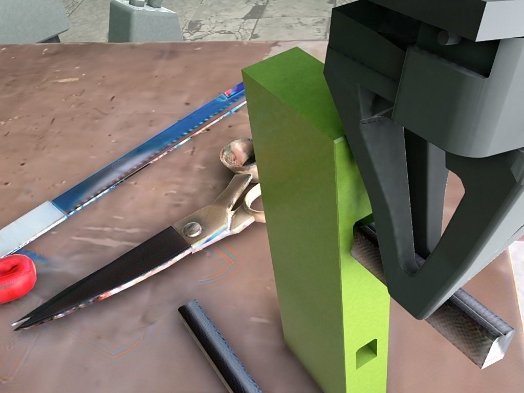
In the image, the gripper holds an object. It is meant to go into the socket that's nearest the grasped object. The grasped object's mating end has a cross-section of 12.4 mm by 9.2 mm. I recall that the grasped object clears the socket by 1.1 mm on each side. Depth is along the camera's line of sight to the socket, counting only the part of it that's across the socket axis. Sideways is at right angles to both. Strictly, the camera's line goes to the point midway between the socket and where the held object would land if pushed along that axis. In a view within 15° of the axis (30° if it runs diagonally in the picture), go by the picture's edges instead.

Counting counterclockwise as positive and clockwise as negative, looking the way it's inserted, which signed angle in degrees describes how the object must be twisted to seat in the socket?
16°
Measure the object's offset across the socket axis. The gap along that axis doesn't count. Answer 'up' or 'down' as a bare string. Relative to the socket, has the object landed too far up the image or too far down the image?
down
